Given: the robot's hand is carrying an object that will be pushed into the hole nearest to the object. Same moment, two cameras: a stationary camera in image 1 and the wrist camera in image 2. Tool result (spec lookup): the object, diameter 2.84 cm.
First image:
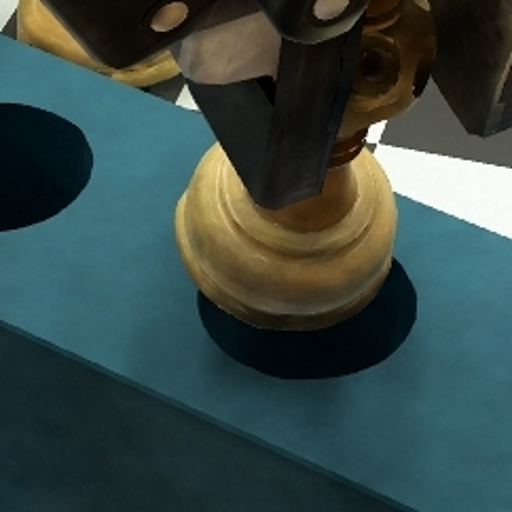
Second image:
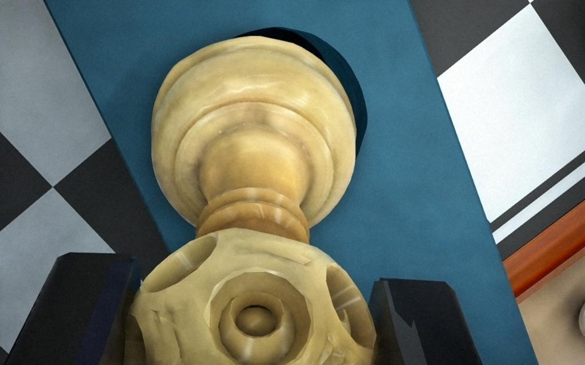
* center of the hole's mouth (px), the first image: (308, 302)
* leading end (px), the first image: (283, 240)
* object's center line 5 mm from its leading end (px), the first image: (289, 219)
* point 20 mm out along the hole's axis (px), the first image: (310, 187)
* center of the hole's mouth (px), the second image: (275, 121)
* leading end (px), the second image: (253, 131)
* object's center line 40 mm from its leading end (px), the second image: (246, 332)
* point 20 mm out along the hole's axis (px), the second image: (283, 143)
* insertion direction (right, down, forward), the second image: [-0.08, -0.23, 0.97]
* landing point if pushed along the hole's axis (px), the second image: (251, 119)
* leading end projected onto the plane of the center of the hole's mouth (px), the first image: (282, 311)
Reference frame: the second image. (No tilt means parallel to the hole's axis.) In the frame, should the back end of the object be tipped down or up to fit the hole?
up
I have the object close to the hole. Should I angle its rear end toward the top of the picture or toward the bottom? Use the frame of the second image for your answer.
Top
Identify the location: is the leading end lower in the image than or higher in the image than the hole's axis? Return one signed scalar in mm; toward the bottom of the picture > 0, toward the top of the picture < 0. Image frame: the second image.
0
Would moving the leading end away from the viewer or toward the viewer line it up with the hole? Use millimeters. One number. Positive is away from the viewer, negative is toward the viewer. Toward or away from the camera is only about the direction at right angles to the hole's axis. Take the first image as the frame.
2
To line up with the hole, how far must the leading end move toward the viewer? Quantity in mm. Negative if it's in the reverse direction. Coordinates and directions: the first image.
-2
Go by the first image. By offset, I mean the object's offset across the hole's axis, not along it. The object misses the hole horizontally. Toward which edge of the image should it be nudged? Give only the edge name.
right
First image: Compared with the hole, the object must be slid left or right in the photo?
Right
